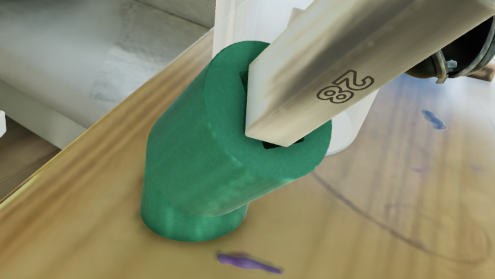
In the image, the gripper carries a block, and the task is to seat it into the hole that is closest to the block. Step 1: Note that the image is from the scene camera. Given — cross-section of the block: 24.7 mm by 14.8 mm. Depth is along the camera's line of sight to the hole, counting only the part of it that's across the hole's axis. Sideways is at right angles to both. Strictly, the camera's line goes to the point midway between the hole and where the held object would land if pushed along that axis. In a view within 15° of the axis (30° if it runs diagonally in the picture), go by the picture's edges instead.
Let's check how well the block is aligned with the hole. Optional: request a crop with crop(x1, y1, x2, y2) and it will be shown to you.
crop(150, 0, 420, 270)
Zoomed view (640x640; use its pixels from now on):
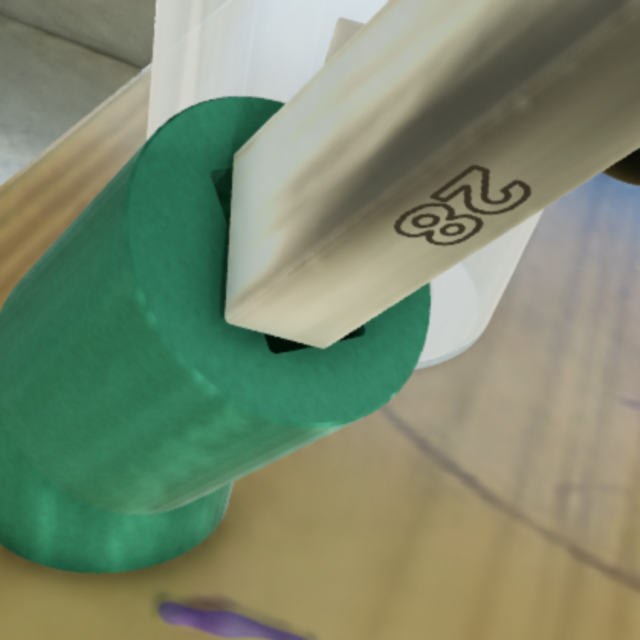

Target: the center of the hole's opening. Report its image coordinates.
[288, 253]

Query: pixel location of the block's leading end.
[277, 251]

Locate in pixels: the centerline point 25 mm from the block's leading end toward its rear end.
[388, 161]

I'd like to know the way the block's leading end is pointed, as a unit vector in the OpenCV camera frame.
[-0.46, 0.35, 0.81]

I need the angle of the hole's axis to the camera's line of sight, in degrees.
39.8

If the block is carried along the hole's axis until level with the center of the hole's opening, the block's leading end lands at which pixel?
[272, 255]

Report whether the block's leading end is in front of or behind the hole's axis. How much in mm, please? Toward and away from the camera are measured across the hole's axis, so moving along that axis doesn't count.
2 mm in front

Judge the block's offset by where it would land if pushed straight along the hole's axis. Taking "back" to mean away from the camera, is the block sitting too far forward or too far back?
too far forward

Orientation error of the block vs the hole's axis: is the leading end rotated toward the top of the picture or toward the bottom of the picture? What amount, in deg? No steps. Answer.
1.0° down

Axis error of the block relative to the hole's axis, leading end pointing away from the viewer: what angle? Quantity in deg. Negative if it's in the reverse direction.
-0.1

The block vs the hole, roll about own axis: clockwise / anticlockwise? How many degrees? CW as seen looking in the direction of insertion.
24.2° clockwise

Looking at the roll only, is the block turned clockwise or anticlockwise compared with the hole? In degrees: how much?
24.2° clockwise
